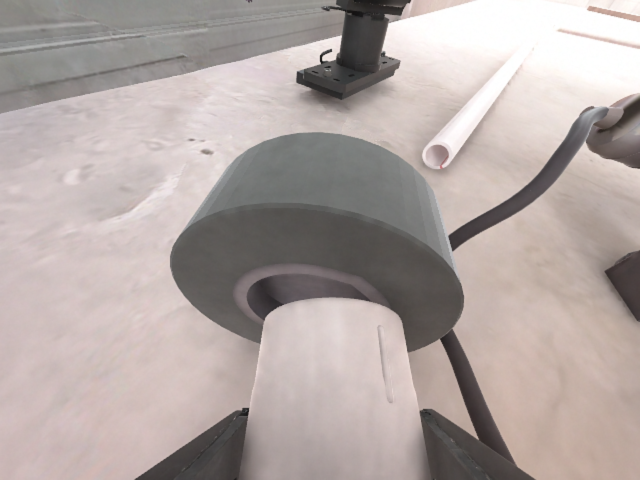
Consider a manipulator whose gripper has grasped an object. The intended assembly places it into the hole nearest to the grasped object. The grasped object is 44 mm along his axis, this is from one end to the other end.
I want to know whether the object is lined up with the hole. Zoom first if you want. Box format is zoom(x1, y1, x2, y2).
zoom(130, 150, 460, 480)
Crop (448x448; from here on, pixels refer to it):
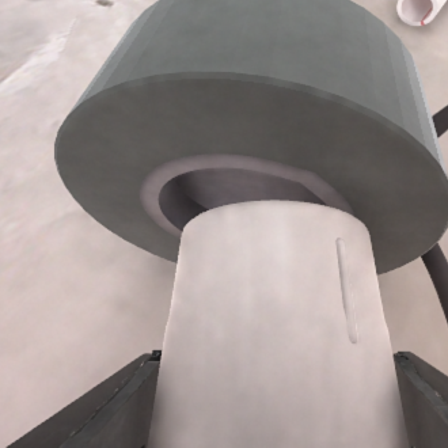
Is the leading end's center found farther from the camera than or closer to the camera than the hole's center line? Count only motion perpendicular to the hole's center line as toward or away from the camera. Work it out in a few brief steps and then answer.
Leading end at [274, 236], hole at [245, 219]
Gap along the axis ≈ 4.9 mm
Pushed straight in, it lands at [276, 217]
Its miss has a component of 7.0 px closer to the camera
Scale that way ≈ 1.92 px/mm
Offset = 7.0 / 1.92 = 3.6 mm
So: Closer
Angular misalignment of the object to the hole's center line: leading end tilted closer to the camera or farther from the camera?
Closer
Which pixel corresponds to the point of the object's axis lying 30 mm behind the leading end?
[276, 407]
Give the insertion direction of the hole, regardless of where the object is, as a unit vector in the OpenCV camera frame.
[0.14, -0.73, 0.67]
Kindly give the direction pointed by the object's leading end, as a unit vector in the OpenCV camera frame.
[0.02, -0.80, 0.61]
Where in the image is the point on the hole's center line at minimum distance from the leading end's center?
[241, 238]
